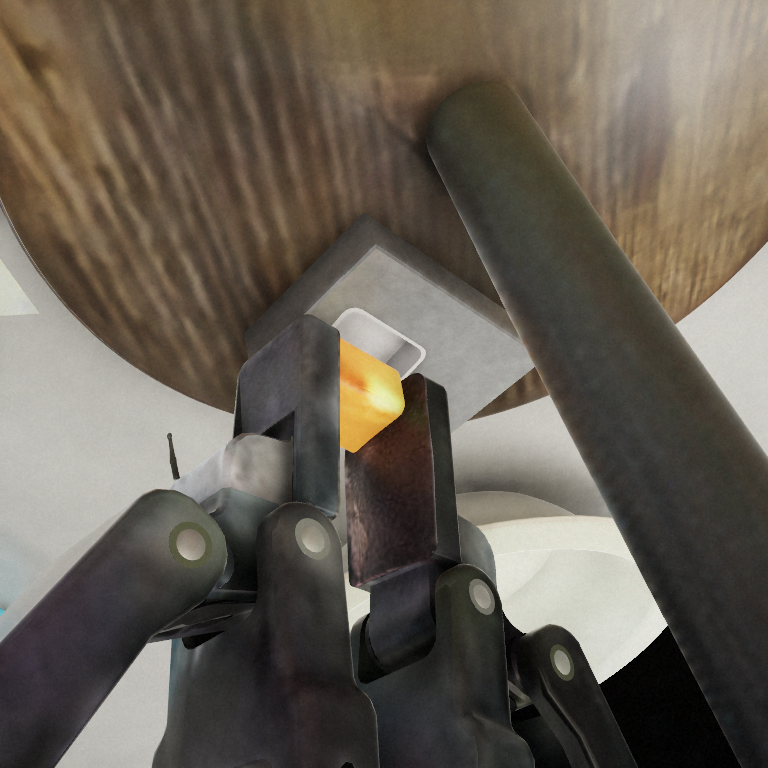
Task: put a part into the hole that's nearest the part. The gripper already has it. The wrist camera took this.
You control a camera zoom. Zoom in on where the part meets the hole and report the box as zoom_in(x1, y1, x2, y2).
zoom_in(100, 110, 440, 450)
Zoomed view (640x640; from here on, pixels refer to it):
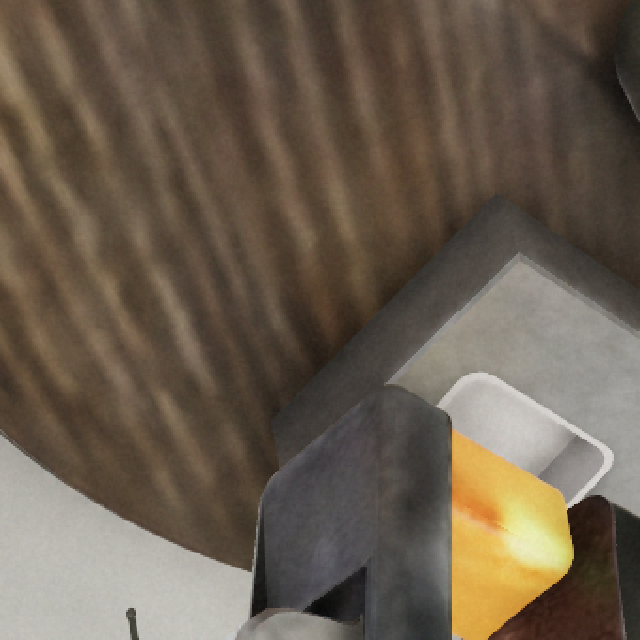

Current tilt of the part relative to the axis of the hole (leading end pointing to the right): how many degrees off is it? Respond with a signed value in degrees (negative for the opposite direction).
3

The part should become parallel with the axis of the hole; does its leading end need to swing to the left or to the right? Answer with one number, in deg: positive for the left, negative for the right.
3
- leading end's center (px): (450, 490)
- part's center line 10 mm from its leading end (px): (466, 566)
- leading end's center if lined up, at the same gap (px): (525, 544)

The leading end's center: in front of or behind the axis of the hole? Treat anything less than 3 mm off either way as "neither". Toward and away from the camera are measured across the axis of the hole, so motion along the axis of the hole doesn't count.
in front

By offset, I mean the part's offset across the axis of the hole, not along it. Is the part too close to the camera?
Yes.
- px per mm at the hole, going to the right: 8.9
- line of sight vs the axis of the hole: 47°
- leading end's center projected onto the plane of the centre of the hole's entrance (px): (428, 411)

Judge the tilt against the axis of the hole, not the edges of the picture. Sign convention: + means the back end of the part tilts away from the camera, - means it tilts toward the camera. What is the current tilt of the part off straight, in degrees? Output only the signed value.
+2

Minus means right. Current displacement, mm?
5.9 mm

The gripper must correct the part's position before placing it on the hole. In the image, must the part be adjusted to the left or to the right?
To the right
